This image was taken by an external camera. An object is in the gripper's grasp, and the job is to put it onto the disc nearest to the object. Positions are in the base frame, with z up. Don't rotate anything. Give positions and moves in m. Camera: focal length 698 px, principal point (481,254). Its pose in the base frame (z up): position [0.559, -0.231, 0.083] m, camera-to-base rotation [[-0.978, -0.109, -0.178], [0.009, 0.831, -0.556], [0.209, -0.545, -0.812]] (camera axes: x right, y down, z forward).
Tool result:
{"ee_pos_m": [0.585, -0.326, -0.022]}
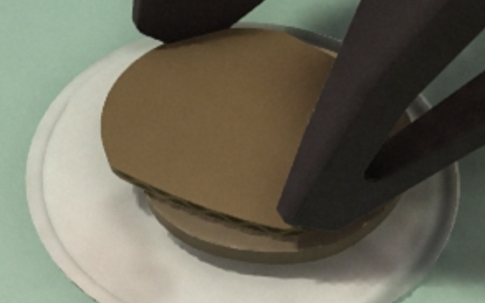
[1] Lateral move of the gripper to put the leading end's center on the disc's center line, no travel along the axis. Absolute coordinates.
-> [0.581, -0.327, -0.022]
